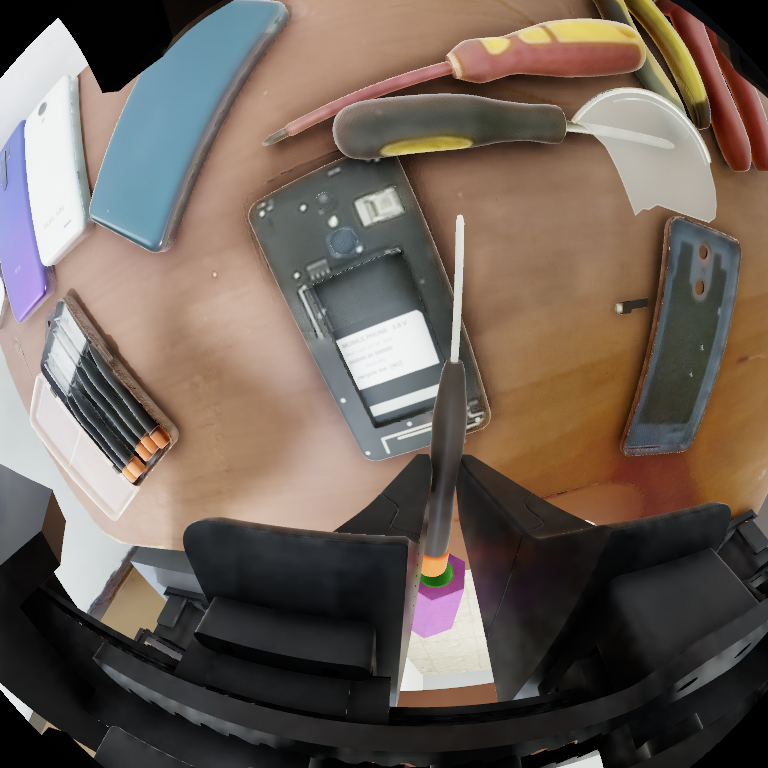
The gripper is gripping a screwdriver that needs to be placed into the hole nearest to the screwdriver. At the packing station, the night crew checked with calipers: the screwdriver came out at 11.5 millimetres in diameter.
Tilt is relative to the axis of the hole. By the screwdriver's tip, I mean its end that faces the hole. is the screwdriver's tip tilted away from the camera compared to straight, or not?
no
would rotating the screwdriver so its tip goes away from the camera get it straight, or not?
yes
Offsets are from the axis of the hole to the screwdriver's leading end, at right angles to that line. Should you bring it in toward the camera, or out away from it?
Out away from it
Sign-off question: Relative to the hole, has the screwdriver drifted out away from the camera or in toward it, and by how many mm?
In toward the camera, 2.2 mm
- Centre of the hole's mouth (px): (435,572)
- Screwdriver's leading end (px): (431,566)
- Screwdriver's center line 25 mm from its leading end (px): (437,525)
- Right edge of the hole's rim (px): (452,574)
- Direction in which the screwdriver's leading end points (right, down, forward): [0.00, 0.93, 0.38]
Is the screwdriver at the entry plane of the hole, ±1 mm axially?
No
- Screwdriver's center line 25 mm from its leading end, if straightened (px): (437,526)
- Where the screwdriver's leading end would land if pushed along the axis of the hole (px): (430,576)
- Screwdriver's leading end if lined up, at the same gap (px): (436,563)
